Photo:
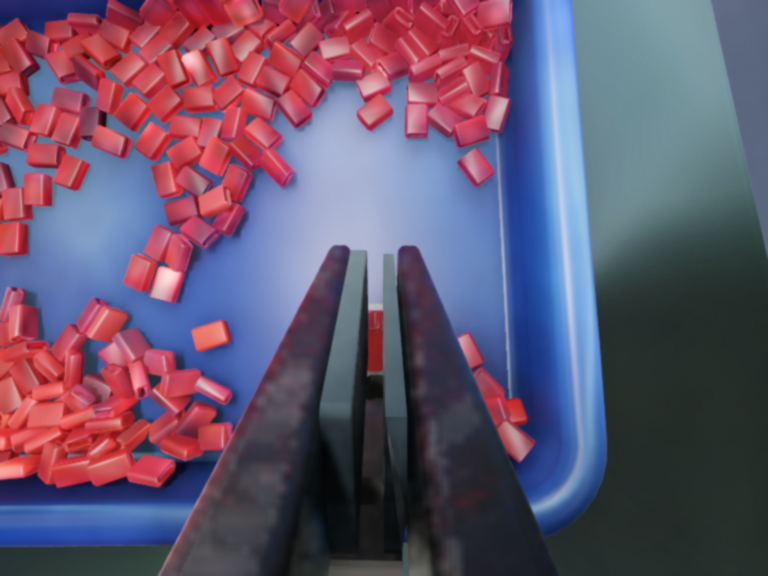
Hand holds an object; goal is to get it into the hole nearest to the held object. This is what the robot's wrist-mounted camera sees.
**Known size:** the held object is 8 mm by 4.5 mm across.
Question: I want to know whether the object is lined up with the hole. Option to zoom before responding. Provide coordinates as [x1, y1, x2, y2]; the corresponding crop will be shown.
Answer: [300, 300, 440, 440]
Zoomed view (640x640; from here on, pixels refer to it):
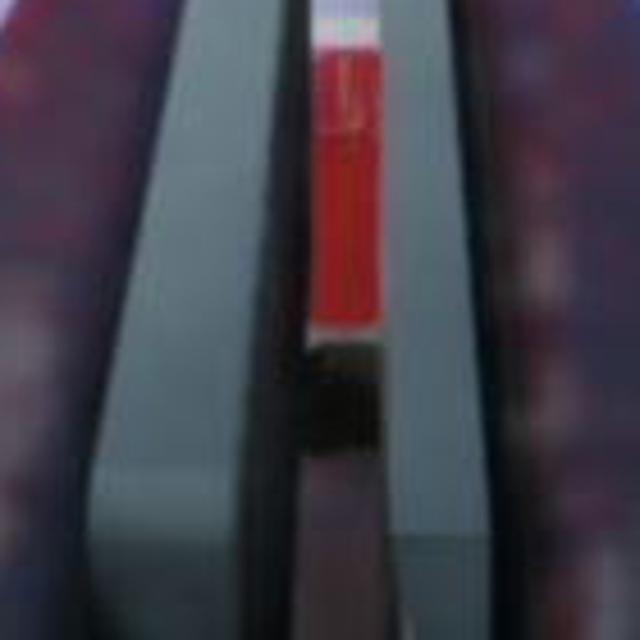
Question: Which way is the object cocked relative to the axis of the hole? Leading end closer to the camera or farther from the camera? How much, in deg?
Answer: farther, 9 degrees
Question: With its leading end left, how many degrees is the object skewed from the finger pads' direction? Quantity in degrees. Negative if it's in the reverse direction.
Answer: 0
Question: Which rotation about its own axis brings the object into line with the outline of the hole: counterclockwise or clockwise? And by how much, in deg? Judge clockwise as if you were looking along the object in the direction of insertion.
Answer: clockwise, 2 degrees
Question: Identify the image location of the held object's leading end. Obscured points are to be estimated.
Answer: (344, 279)
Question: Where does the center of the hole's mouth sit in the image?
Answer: (347, 397)
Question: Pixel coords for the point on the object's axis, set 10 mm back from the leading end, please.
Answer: (342, 112)
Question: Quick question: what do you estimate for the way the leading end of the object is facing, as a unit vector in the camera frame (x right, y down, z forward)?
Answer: [0.00, 0.84, 0.54]
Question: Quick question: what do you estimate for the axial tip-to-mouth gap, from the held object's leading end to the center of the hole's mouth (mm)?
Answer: 7.0 mm
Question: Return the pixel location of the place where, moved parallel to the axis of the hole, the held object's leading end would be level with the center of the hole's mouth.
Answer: (348, 399)
